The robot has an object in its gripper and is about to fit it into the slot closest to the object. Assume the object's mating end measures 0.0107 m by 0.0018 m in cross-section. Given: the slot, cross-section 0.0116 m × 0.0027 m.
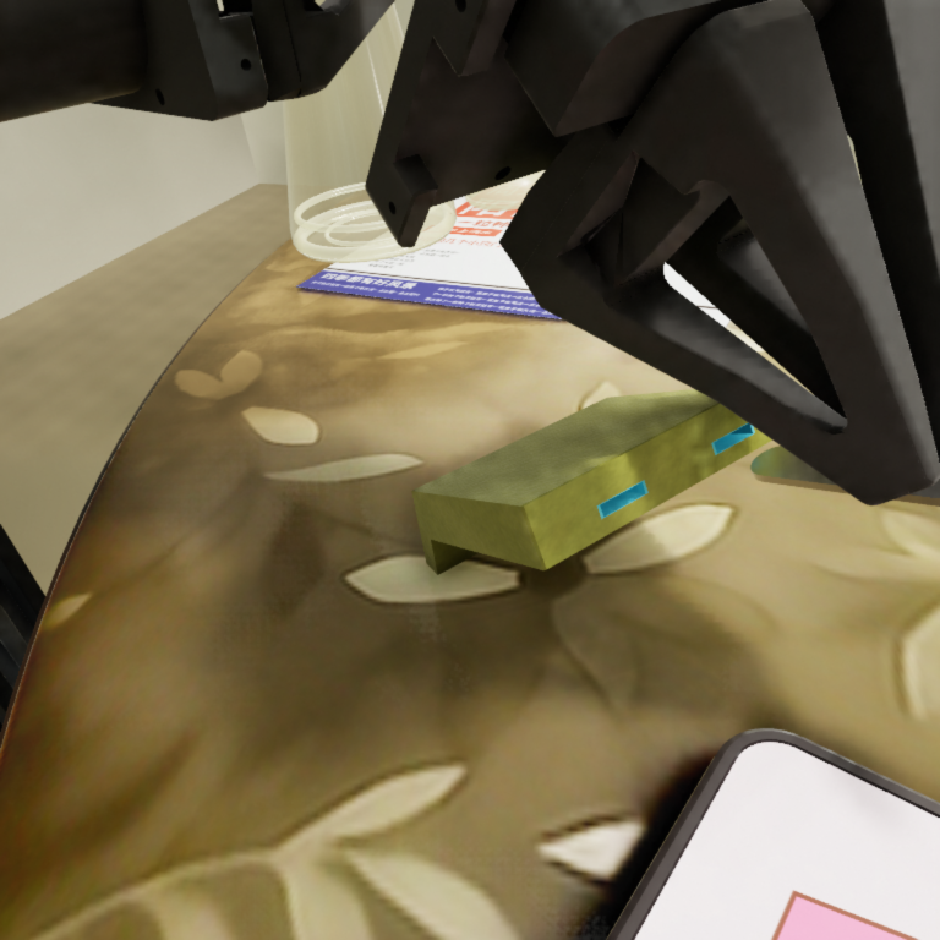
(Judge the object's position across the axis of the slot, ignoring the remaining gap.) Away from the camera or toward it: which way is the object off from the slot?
away
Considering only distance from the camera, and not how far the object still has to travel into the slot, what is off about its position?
It is too far from the camera
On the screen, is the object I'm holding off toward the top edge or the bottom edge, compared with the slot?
bottom
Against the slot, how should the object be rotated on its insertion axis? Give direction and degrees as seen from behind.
Clockwise 14°
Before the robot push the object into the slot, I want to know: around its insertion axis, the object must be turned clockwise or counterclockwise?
Clockwise
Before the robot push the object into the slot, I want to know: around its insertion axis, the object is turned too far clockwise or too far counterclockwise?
Too far counterclockwise
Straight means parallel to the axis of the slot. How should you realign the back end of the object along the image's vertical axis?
Tilt it up
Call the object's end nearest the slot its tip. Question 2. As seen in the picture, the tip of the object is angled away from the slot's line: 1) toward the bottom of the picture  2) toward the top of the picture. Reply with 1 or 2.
2
